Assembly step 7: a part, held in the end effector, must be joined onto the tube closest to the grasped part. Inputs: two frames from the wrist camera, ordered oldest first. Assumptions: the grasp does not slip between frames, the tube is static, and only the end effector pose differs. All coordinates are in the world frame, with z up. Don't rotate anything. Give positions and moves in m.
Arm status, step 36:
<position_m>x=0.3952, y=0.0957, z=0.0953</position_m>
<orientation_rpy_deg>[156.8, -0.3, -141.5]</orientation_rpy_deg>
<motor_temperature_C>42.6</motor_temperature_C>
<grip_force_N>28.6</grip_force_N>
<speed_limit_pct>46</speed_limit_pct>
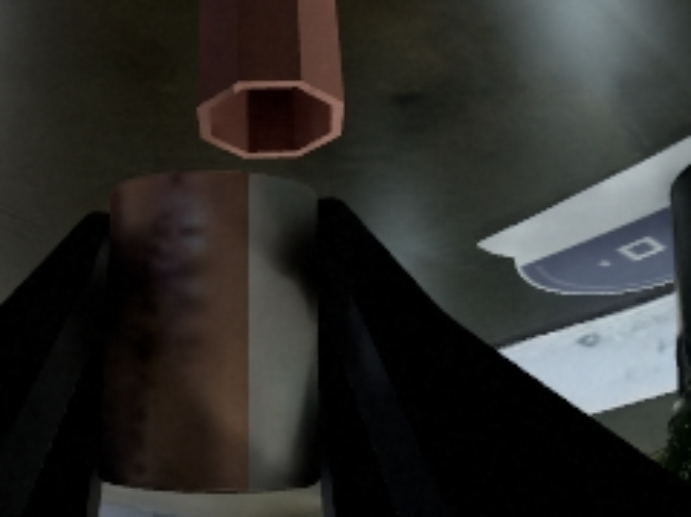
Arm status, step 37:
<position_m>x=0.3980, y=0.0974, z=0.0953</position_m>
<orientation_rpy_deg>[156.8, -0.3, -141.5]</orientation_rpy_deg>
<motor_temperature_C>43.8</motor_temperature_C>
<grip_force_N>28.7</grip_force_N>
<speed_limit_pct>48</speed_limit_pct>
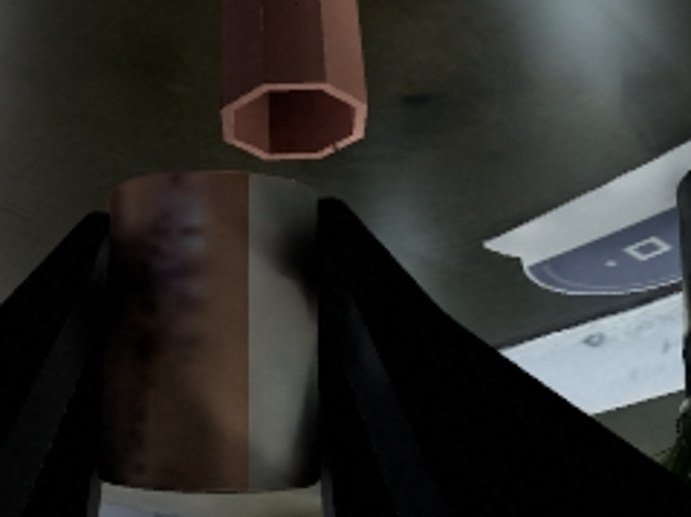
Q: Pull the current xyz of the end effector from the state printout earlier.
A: x=0.3980, y=0.0974, z=0.0953

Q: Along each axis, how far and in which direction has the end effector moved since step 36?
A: x=0.0028, y=0.0017, z=0.0000

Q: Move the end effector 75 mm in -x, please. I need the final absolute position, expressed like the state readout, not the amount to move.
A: x=0.3230, y=0.0974, z=0.0953
